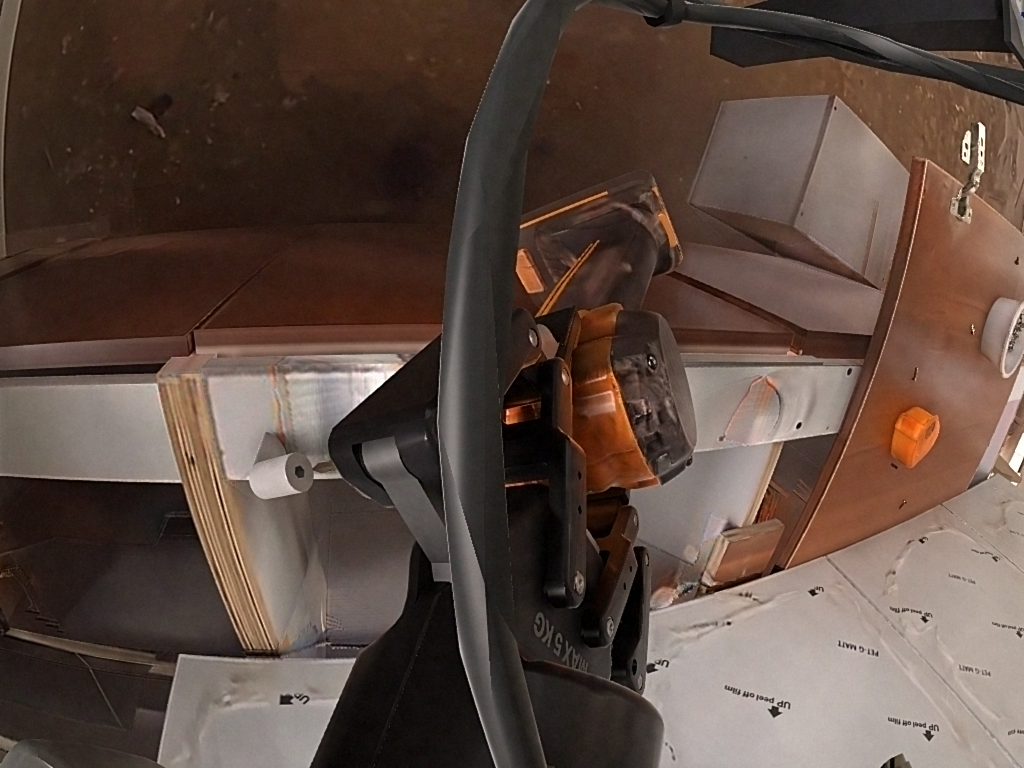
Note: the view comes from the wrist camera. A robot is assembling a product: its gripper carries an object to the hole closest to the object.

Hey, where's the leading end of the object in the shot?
(313, 469)
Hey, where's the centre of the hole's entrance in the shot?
(299, 472)
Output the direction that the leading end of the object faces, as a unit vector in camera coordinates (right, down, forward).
[-0.86, 0.25, 0.44]
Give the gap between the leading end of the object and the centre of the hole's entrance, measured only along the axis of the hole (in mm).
3
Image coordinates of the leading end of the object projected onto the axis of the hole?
(303, 471)
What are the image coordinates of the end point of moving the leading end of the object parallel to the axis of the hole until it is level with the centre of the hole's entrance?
(309, 470)
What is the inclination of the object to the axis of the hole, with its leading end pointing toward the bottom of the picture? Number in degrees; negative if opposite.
-1
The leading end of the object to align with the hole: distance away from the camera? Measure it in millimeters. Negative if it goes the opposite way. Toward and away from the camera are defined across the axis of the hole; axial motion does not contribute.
-8
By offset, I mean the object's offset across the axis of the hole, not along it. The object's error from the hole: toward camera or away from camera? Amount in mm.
Away from camera, 8 mm.
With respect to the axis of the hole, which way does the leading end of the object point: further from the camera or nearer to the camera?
further
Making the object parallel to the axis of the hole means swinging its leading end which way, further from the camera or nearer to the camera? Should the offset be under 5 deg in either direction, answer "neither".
nearer
